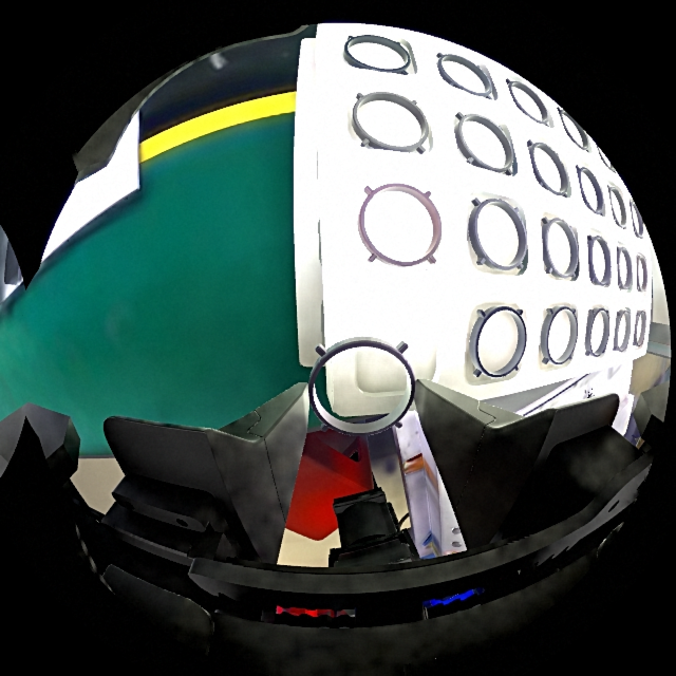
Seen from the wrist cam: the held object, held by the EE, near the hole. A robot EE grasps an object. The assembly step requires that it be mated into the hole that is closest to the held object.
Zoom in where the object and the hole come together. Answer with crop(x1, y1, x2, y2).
crop(170, 230, 460, 520)
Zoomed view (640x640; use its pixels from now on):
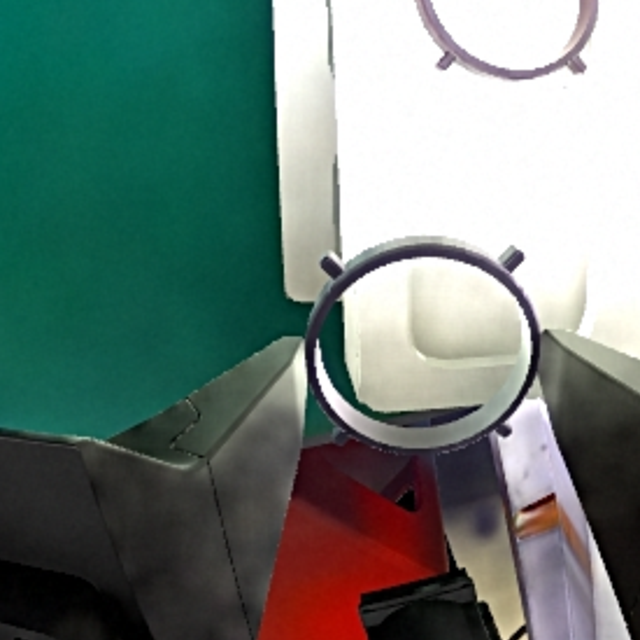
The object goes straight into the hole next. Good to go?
No. Swing the object's tail end 6 degrees right and 7 degrees up in the image, pivoting on its leading end. Shift the object 26 mm right and 11 mm up in the image. Then push it straight in.
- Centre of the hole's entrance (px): [508, 263]
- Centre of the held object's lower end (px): [421, 343]
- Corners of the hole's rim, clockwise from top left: [404, 155], [604, 155], [592, 356], [405, 373]
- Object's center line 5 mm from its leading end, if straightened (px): [426, 352]
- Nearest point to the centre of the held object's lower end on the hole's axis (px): [543, 285]
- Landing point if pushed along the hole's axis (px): [404, 312]
